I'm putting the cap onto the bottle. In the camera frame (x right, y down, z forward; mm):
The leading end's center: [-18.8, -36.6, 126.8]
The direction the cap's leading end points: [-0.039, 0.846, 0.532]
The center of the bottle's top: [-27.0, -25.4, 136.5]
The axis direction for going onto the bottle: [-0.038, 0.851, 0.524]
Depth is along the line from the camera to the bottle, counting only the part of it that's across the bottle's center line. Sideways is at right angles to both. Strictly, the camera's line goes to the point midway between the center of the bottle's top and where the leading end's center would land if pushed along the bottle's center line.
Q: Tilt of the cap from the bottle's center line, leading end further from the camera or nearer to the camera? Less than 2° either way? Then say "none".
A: none

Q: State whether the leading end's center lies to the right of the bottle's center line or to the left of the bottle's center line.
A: right

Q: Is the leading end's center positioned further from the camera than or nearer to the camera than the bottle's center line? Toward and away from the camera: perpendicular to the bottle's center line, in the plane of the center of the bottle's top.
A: nearer
